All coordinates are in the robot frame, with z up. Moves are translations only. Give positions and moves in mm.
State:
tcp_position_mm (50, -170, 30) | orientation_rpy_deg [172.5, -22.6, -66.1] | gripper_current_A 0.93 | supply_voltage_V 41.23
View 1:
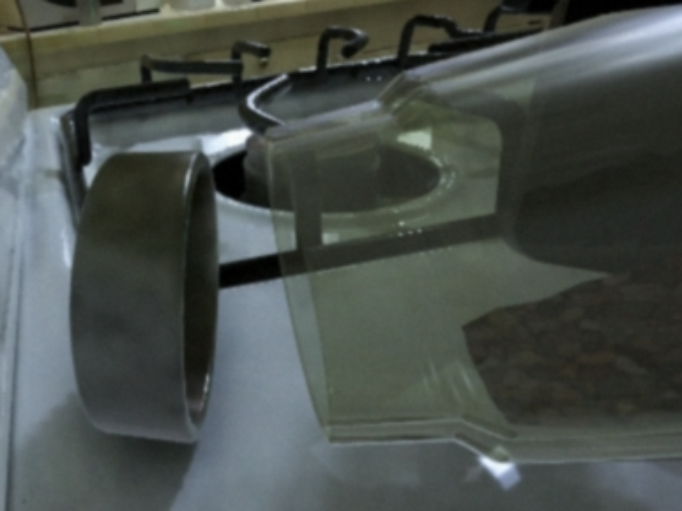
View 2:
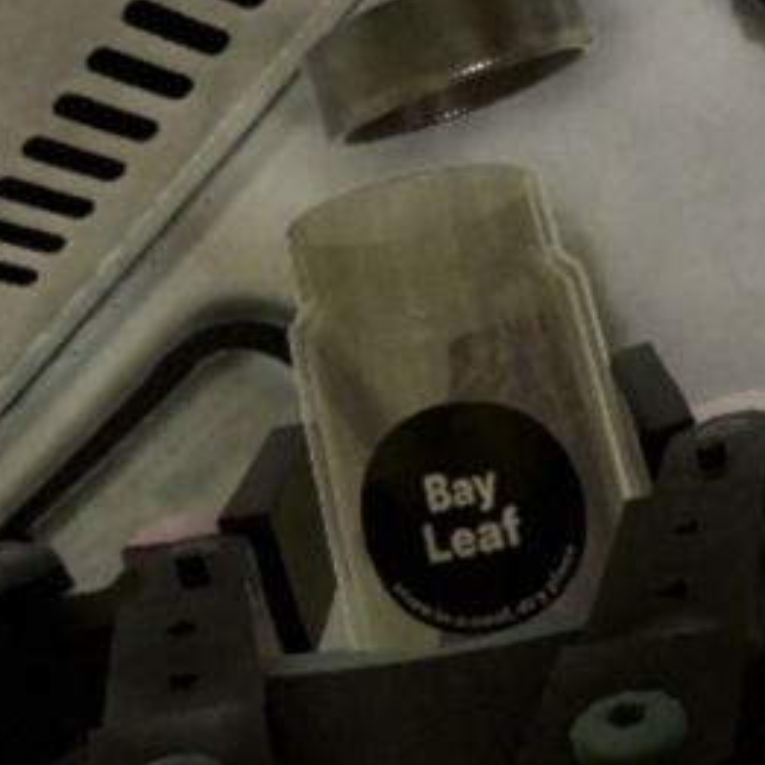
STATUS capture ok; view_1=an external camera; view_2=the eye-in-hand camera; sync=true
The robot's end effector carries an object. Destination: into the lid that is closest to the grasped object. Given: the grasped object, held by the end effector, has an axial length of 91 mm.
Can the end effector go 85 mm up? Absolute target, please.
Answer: (50, -170, 115)

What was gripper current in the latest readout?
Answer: 0.93 A
